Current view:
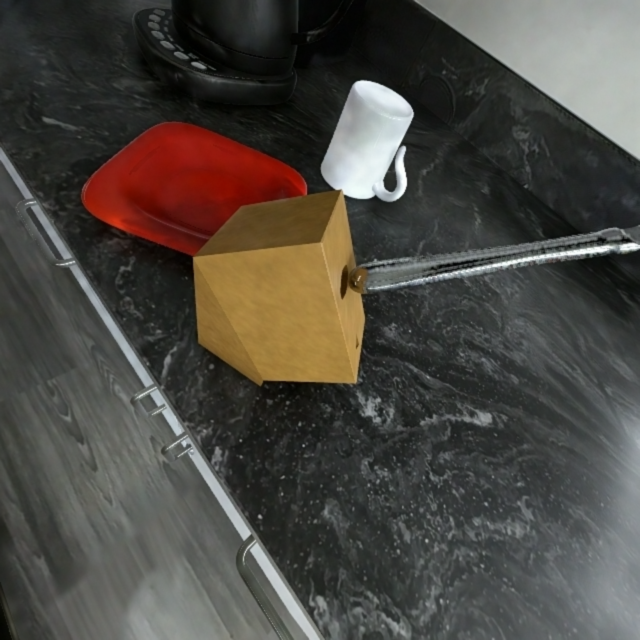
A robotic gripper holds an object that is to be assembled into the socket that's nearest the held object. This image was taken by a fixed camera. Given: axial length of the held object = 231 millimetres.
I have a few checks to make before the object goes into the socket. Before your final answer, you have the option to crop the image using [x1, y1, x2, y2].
[320, 180, 550, 410]
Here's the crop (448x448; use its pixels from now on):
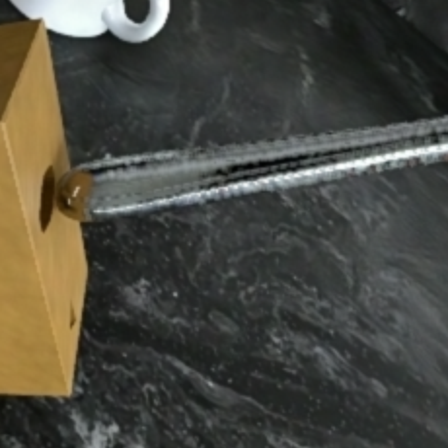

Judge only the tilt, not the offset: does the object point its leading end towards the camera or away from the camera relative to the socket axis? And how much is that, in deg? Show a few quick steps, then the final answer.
If it were straight, the object would be seen about 78° from end-on
It's seen about 83° from end-on
Its rear end leans 83 - 78 = 5° away from the camera, so its leading end points towards the camera
Final answer: Towards, 5 deg

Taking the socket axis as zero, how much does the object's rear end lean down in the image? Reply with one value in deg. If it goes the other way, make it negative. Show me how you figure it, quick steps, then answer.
Leading end at [54, 196]
50 mm back along its center line: [261, 165]
If it were straight, that would be at [265, 181]
The difference has a component of 17.1 px up in the image
At about 4.29 px/mm, that's 17.1 / 4.29 = 4.0 mm
Its rear end leans asin(4.0 / 50) = 5° that way, so its leading end points down in the image
Final answer: -5
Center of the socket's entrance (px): [47, 197]

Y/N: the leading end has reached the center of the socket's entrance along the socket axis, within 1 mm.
Yes
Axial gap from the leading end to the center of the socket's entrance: 0.4 mm
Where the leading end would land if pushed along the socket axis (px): [52, 196]
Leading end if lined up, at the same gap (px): [49, 197]
